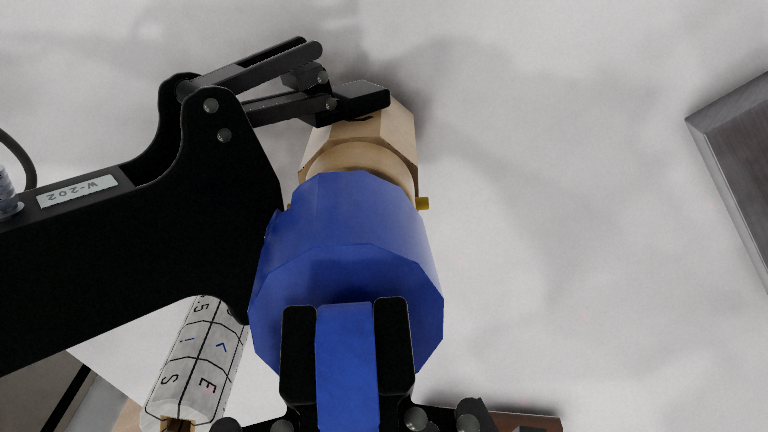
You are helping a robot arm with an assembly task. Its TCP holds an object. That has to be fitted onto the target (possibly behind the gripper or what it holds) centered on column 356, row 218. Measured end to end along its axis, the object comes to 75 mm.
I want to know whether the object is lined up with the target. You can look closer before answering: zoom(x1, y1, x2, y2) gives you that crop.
zoom(200, 2, 630, 432)
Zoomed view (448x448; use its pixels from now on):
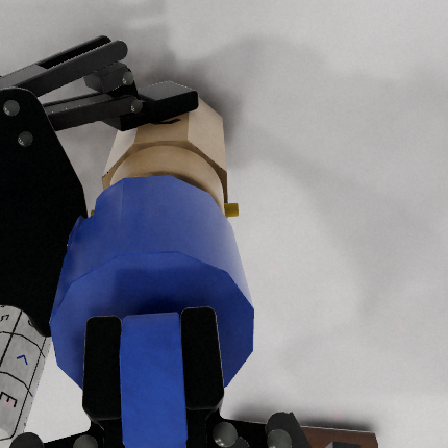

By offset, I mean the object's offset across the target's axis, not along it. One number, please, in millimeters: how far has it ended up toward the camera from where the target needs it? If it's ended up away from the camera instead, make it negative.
-2 mm

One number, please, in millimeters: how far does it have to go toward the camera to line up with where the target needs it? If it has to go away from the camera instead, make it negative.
+2 mm

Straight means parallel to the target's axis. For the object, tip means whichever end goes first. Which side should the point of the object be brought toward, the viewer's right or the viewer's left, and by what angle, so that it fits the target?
The viewer's right, 4.2°

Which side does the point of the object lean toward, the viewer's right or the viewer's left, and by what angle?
The viewer's left, 4.2°

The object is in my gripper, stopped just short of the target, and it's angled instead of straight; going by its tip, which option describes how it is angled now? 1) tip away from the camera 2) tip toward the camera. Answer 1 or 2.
1

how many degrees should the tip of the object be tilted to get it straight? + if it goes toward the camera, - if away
+2.6°
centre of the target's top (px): (163, 226)
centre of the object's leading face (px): (152, 248)
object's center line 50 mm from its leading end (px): (154, 364)
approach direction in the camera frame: [0.01, -0.51, 0.86]
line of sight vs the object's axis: 31.4°
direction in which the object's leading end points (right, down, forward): [-0.07, -0.48, 0.87]
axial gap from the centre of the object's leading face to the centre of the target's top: 10 mm
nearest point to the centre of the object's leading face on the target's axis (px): (161, 243)
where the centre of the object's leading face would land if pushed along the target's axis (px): (154, 231)
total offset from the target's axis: 3 mm
